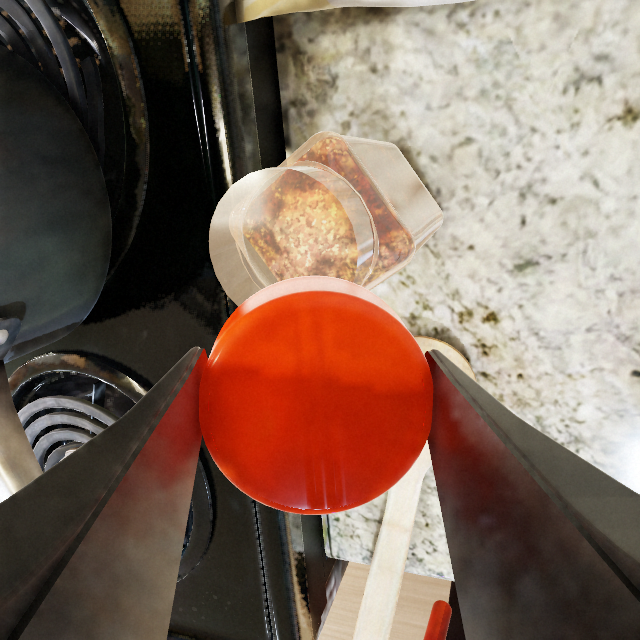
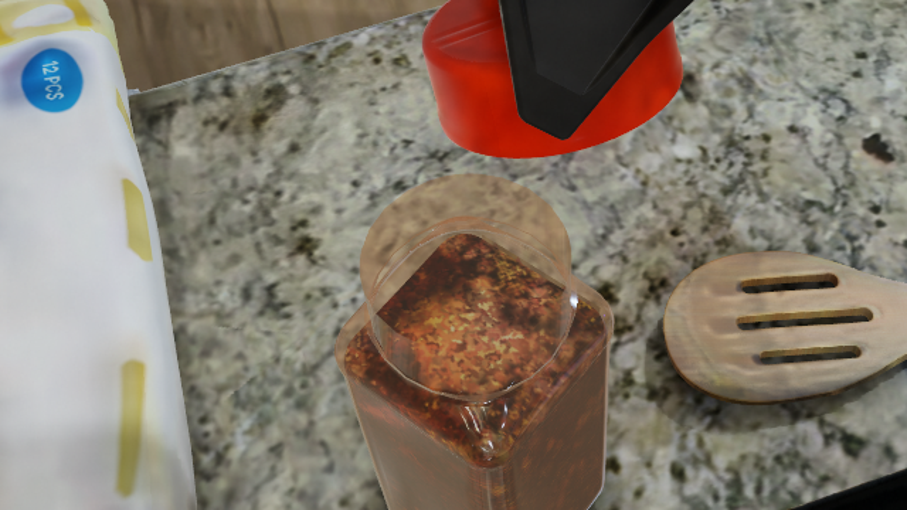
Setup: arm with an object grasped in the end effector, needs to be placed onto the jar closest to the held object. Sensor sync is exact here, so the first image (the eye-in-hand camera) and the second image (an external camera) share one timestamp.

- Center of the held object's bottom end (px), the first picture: x=313, y=379
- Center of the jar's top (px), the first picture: x=279, y=251
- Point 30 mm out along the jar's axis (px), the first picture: x=232, y=270
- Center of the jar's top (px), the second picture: x=465, y=257
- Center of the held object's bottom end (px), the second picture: x=559, y=92
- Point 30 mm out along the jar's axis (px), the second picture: x=455, y=182
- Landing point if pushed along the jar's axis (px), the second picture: x=560, y=161
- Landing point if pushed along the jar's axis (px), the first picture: x=342, y=347
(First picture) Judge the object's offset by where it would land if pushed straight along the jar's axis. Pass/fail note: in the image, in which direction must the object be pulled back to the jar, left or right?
Left
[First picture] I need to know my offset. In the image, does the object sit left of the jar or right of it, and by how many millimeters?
Right of it, 21 mm
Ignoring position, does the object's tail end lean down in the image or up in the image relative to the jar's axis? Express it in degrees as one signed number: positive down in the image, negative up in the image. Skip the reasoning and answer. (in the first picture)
-5
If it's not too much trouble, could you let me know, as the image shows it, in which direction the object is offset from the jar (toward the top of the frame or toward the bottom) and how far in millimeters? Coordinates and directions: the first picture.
Toward the bottom of the frame, 29 mm
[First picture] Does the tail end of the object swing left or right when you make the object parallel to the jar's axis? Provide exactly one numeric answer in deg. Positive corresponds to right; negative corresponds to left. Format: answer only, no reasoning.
-23
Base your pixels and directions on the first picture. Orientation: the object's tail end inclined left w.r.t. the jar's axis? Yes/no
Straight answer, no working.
No
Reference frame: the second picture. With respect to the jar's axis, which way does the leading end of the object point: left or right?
Right
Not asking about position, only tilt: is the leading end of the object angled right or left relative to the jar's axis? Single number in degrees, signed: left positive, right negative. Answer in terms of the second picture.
-9
